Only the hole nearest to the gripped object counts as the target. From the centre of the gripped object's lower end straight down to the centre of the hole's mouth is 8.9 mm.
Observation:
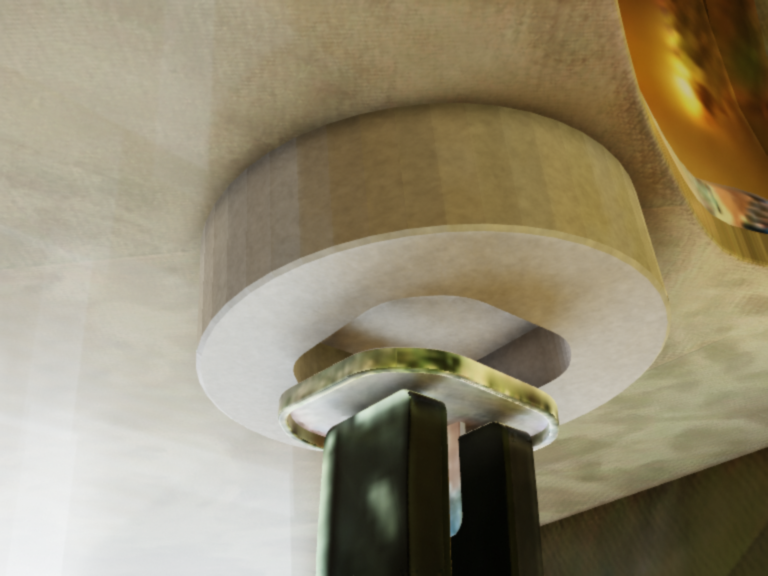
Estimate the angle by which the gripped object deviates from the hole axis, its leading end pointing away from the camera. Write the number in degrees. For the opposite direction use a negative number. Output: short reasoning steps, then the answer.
If it were straight, the gripped object would be seen about 65° from end-on
It's seen about 67° from end-on
Its rear end leans 67 - 65 = 2° further from the camera, so its leading end points nearer to the camera
=> -2
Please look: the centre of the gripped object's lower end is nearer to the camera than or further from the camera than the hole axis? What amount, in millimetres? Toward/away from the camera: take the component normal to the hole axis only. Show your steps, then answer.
Leading end at (419, 408), hole at (434, 368)
Gap along the axis ≈ 8.9 mm
Pushed straight in, it lands at (413, 358)
Its miss has a component of 12.1 px nearer to the camera
Scale that way ≈ 2.82 px/mm
Offset = 12.1 / 2.82 = 4.3 mm
=> nearer, 4.3 mm
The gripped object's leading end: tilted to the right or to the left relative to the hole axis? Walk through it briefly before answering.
Leading end at (419, 408)
10 mm back along its center line: (419, 470)
If it were straight, that would be at (426, 469)
The difference has a component of 6.5 px to the left
At about 6.64 px/mm, that's 6.5 / 6.64 = 1.0 mm
Its rear end leans asin(1.0 / 10) = 6° that way, so its leading end points to the right
=> right
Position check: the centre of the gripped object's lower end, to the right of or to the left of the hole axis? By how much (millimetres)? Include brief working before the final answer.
Leading end at (419, 408), hole at (434, 368)
Gap along the axis ≈ 8.9 mm
Pushed straight in, it lands at (413, 358)
Its miss has a component of 19.1 px to the left
Scale that way ≈ 6.1 px/mm
Offset = 19.1 / 6.1 = 3.1 mm
=> left, 3.1 mm
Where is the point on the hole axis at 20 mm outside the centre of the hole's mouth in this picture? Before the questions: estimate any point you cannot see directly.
(448, 483)
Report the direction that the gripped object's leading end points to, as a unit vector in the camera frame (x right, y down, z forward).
[0.01, -0.85, 0.52]
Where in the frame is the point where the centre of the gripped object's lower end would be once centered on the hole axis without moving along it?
(440, 417)
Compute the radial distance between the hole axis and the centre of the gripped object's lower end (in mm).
5.3 mm
